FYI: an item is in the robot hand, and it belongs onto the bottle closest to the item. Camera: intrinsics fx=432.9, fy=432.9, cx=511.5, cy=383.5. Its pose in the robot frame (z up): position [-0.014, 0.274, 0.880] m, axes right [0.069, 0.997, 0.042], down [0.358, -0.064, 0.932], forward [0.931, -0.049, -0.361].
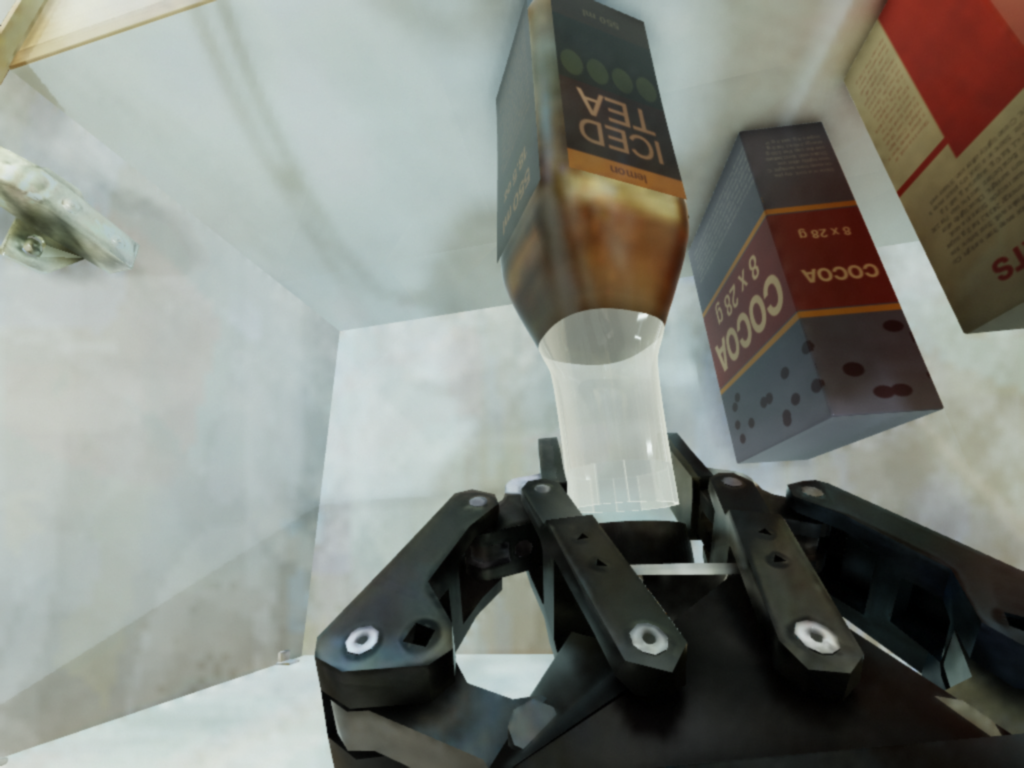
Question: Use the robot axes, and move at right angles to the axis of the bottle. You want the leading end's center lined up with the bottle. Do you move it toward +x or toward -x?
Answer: -x
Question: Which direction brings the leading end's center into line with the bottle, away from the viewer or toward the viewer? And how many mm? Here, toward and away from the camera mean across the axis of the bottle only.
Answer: Can't tell exactly from this view: somewhere between 13.0 mm toward and 4.0 mm away. I'd look again from closer, or from another side.
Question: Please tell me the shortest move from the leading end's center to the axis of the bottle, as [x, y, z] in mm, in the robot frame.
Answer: [-6.0, 0.0, 0.0]
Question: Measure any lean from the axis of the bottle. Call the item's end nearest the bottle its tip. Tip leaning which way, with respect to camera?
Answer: Away from the camera.
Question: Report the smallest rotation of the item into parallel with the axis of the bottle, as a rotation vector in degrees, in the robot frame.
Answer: [-1, 4, 0]
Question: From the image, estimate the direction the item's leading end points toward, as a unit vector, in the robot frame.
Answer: [0.07, 0.01, -1.00]
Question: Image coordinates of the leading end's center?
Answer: (622, 529)
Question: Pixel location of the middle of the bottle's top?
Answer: (622, 507)
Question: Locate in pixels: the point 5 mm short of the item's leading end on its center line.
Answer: (624, 545)
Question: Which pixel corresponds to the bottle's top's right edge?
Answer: (679, 503)
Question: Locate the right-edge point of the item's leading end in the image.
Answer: (687, 525)
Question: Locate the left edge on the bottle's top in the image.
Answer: (568, 511)
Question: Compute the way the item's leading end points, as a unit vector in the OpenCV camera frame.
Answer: [-0.02, -0.90, 0.43]
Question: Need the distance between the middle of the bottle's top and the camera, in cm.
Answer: 15.0 cm
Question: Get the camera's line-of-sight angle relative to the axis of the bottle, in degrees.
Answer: 85 deg
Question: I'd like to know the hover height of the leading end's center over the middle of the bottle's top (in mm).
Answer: 6.4 mm
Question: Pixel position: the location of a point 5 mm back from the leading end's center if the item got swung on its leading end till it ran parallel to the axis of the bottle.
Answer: (624, 545)
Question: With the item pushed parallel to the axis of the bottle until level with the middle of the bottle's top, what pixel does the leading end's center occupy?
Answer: (619, 509)
